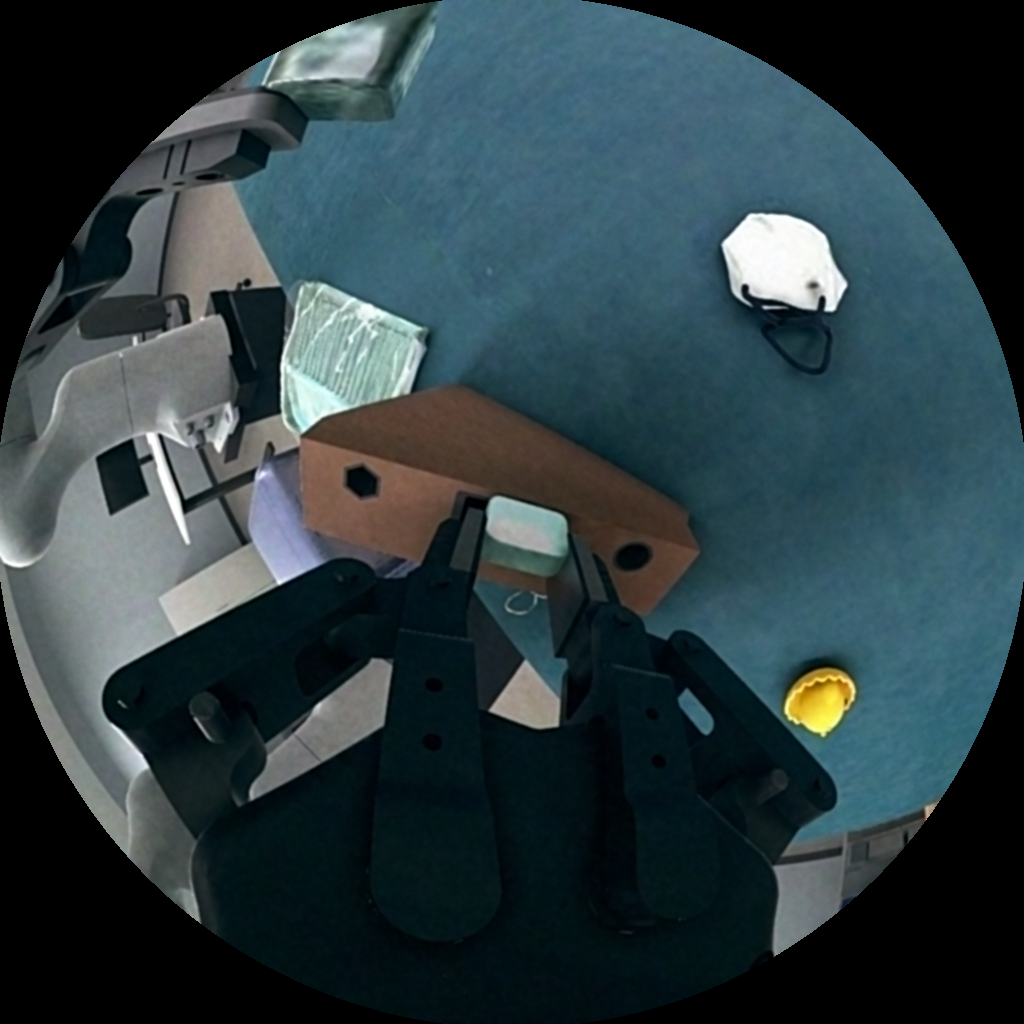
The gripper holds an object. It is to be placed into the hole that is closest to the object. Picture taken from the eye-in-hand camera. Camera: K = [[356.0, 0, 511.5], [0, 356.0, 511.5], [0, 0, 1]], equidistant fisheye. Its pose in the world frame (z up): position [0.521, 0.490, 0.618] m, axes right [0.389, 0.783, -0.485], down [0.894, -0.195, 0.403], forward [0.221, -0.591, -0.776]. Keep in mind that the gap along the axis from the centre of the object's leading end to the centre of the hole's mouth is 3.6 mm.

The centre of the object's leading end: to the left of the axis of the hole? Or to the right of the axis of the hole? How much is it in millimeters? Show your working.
Leading end at (525, 515), hole at (503, 522)
Gap along the axis ≈ 3.6 mm
Pushed straight in, it lands at (525, 509)
Its miss has a component of 21.1 px to the right
Scale that way ≈ 2.82 px/mm
Offset = 21.1 / 2.82 = 7.5 mm
=> right, 7.5 mm
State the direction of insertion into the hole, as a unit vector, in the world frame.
[-0.33, -0.33, -0.89]
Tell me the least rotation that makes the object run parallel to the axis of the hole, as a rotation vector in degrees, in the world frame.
[-1, 2, 0]
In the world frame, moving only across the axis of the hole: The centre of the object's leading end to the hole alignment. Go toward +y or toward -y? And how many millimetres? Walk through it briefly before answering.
Move to the right ≈ -7.5 mm, along [0.45, 0.77, -0.45]
Move away from the viewer ≈ 6.3 mm, along [0.83, -0.55, -0.11]
y: -7.5 × 0.77 + 6.3 × -0.55 = -9.2 mm
=> -y, 9.2 mm
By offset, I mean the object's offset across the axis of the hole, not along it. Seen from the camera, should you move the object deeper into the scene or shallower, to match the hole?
Deeper
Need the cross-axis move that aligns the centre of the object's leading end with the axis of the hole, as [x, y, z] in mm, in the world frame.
[1.9, -9.2, 2.7]
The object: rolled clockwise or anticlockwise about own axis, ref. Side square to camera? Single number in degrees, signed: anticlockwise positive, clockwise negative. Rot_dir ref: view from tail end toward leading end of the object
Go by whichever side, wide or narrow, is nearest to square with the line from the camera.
-14
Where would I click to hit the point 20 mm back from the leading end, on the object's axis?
(522, 554)
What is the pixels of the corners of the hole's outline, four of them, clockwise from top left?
(466, 495), (550, 519), (537, 546), (457, 525)
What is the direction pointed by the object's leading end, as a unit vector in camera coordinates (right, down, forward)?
[0.07, -0.57, 0.82]
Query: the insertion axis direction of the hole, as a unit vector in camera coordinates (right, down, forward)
[0.05, -0.59, 0.81]
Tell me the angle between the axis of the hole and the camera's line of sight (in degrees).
38 deg
